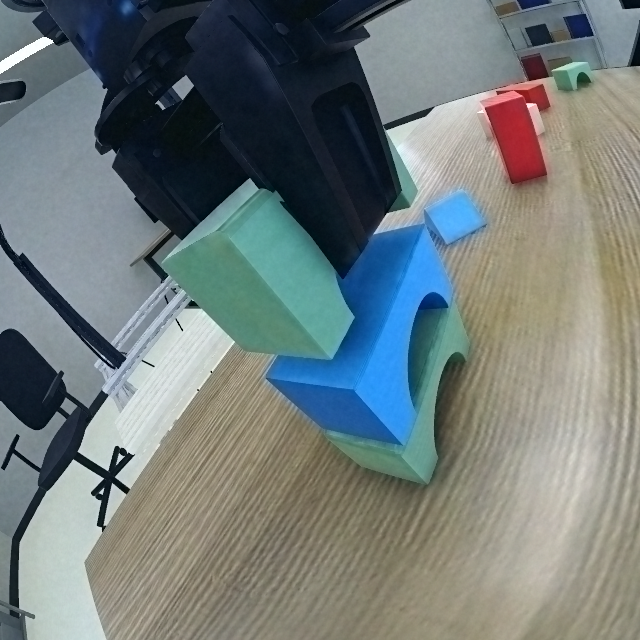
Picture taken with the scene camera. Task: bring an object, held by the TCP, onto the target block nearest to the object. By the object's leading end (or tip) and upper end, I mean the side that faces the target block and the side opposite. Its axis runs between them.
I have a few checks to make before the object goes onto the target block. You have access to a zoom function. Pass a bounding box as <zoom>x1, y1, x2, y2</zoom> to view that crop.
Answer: <zoom>200, 100, 570, 470</zoom>
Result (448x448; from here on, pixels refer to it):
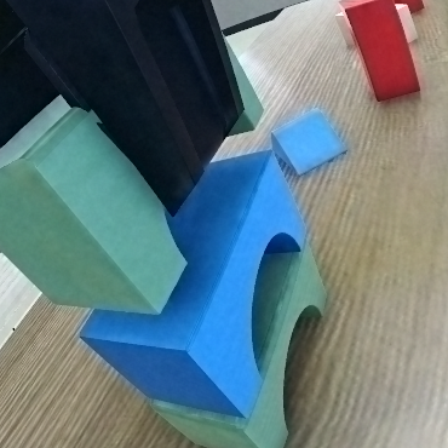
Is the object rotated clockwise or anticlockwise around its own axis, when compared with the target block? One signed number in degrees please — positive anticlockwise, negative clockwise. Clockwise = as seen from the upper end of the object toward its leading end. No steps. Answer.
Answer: -2
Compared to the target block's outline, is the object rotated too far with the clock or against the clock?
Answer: with
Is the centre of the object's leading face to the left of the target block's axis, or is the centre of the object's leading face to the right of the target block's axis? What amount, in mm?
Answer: Right, 1.8 mm
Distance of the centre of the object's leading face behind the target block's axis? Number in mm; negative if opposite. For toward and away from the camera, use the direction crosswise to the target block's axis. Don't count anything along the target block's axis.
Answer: 1.2
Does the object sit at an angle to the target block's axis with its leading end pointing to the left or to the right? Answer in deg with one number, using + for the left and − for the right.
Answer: -1
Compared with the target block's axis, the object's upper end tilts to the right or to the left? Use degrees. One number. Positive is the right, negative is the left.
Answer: -1
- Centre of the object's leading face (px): (170, 196)
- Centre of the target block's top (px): (183, 232)
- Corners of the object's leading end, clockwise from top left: (174, 136), (266, 110), (161, 316), (54, 306)
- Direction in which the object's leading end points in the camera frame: [0.54, 0.66, 0.53]
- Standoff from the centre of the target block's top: 8.6 mm
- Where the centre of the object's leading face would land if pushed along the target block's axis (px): (189, 225)
